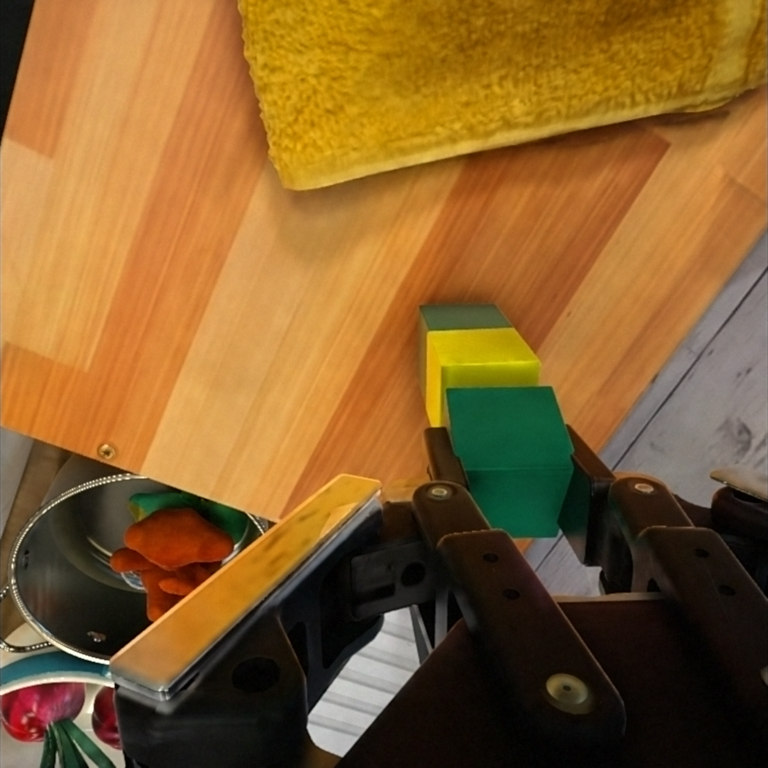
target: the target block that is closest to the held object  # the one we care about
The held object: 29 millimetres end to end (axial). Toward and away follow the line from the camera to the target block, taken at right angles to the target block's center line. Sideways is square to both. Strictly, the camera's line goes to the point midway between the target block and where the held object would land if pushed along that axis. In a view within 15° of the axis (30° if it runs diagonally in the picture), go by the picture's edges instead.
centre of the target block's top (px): [488, 409]
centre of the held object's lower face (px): [492, 423]
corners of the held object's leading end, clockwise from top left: [445, 386], [552, 384], [535, 456], [439, 457]
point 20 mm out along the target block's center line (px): [506, 443]
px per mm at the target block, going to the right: 3.4
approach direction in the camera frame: [-0.07, -0.42, 0.90]
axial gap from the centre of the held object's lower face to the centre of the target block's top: 7.5 mm
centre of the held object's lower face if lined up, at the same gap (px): [495, 421]
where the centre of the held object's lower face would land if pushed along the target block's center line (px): [486, 411]

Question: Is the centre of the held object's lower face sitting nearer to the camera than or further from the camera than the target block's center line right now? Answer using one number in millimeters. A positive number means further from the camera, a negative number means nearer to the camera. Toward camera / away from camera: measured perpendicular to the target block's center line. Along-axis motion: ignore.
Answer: 0.3

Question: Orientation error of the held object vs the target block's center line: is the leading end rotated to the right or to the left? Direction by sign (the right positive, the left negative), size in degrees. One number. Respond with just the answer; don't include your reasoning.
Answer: 10

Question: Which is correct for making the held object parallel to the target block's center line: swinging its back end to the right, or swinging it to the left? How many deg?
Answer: right, 10°

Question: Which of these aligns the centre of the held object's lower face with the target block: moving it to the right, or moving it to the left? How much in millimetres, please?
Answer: right, 0.8 mm

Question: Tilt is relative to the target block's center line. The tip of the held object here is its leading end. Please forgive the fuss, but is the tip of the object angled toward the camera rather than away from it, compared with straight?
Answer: Yes

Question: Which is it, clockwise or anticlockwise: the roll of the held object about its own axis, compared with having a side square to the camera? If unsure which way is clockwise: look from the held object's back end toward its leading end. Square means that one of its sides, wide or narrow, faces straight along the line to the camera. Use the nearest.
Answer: clockwise
